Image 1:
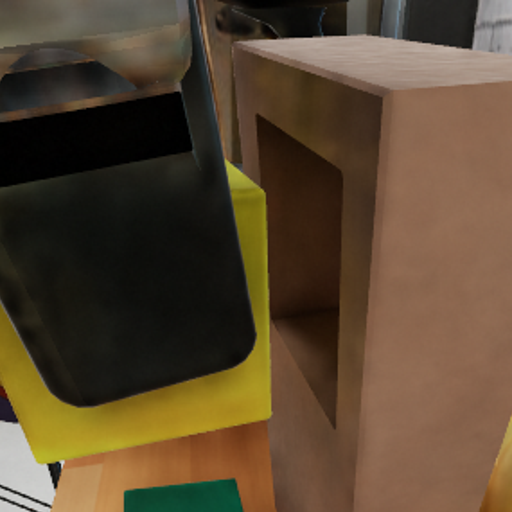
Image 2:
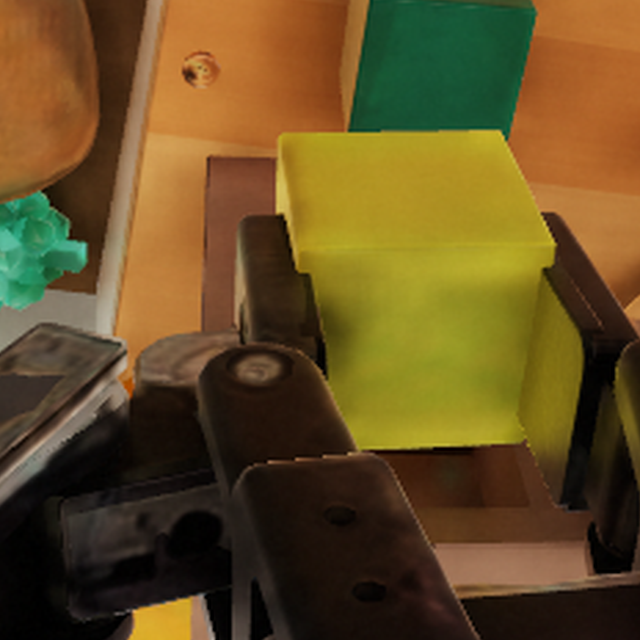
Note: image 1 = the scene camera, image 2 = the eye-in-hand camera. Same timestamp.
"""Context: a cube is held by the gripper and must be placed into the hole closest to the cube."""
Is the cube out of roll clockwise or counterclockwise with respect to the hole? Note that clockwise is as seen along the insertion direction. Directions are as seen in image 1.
counterclockwise
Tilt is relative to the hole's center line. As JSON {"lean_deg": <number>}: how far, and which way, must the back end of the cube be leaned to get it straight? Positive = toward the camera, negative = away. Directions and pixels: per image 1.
{"lean_deg": -3}
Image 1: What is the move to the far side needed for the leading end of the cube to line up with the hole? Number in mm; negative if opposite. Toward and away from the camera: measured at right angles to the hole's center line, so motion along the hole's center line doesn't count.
-0.2
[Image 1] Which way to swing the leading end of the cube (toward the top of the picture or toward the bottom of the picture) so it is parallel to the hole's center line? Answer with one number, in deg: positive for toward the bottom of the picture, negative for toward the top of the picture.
-2
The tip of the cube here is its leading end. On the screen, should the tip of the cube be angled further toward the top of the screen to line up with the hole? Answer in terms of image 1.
Yes
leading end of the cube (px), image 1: [239, 277]
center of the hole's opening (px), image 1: [295, 270]
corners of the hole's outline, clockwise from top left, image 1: [255, 111], [343, 171], [335, 432], [270, 319]
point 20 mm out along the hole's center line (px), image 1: [153, 292]
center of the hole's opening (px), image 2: [384, 429]
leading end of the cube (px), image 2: [392, 380]
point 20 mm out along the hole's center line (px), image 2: [399, 302]
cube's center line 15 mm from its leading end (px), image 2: [400, 285]
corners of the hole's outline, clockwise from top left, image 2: [254, 358], [488, 363], [531, 507], [258, 505]
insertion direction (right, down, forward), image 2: [-0.04, 0.92, 0.38]
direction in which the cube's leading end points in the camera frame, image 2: [-0.01, 0.90, 0.44]
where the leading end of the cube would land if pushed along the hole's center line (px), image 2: [386, 429]
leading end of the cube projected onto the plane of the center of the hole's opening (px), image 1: [294, 268]
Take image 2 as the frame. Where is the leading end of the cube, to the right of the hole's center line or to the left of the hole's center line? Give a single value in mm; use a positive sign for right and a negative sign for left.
0.3
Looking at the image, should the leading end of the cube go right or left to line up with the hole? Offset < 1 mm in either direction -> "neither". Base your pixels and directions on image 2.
neither
